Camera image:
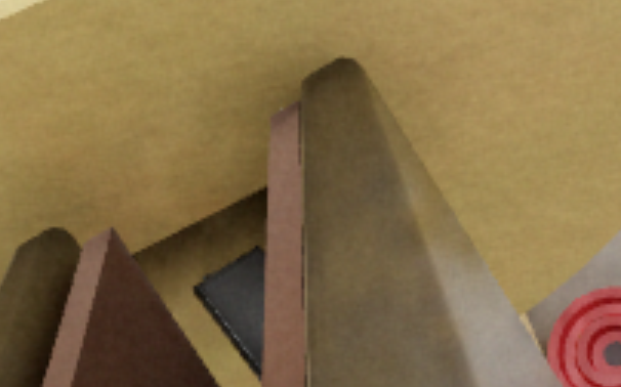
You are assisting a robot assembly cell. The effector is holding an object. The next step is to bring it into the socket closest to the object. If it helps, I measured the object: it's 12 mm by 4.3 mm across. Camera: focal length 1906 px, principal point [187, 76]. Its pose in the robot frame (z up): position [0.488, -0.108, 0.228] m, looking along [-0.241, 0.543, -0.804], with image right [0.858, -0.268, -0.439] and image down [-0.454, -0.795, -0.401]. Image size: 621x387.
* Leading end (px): [271, 248]
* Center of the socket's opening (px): [215, 254]
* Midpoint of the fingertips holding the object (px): [293, 332]
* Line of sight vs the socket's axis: 62°
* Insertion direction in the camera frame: [-0.27, -0.80, 0.54]
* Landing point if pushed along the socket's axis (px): [257, 209]

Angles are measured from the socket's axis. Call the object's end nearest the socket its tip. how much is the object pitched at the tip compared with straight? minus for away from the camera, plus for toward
+9°

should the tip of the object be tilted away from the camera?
yes

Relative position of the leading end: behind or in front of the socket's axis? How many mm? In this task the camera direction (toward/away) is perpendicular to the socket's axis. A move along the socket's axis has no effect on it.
4.2 mm in front

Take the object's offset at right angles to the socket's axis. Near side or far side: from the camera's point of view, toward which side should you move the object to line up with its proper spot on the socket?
Far side

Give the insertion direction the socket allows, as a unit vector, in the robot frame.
[0.00, 1.00, 0.00]

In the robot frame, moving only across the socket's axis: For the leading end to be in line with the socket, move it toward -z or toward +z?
-z

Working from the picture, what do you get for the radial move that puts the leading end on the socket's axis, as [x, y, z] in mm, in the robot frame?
[-4.7, 0.0, -3.0]

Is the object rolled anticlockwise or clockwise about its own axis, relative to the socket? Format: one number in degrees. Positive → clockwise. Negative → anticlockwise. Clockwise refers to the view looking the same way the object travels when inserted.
25

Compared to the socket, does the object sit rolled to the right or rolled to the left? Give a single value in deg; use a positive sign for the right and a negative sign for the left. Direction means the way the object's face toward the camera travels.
25

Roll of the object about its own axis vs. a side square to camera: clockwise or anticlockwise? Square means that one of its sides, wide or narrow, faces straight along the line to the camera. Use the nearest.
Clockwise

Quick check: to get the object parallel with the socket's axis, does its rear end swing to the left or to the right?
Left

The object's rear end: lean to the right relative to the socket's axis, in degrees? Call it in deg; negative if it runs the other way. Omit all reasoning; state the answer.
6
